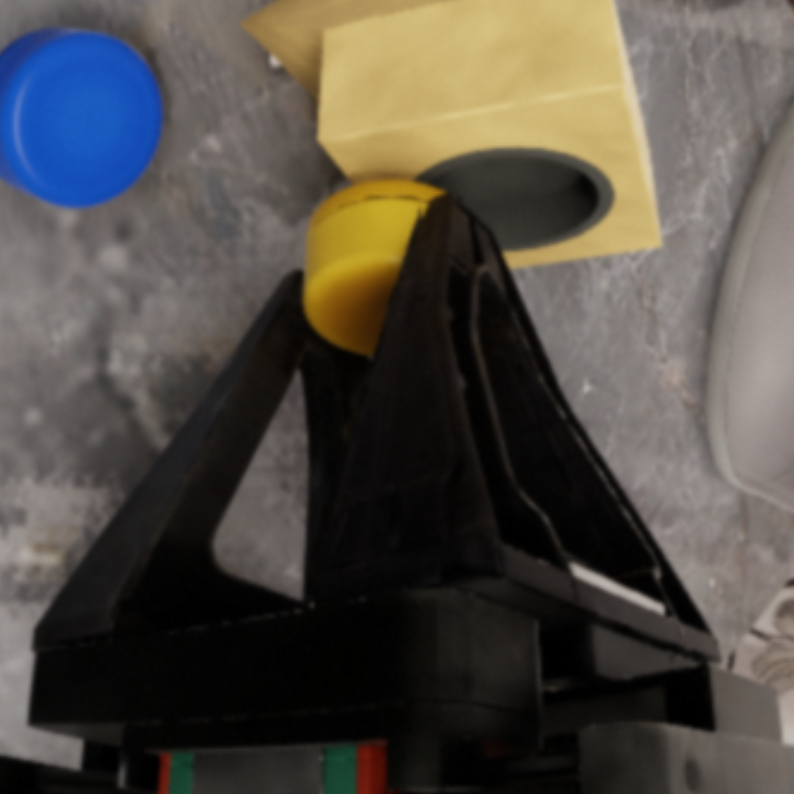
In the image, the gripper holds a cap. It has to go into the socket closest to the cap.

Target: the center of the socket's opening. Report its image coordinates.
(508, 204)

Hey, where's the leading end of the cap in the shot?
(393, 237)

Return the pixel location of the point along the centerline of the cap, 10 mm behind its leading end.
(391, 282)

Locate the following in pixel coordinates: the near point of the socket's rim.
(512, 156)

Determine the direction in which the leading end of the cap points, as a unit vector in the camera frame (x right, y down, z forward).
[0.00, -0.82, 0.58]

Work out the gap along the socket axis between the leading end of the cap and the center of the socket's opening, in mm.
8 mm

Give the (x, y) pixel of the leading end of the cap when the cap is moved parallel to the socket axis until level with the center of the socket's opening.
(393, 198)

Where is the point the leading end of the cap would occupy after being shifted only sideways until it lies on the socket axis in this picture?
(510, 243)

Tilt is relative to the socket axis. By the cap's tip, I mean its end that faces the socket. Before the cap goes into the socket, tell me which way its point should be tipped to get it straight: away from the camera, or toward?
Toward

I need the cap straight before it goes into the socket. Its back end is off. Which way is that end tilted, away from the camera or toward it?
Toward the camera.

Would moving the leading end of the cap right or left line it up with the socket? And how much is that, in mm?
right, 21 mm

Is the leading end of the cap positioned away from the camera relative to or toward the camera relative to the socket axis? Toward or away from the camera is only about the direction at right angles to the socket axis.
toward
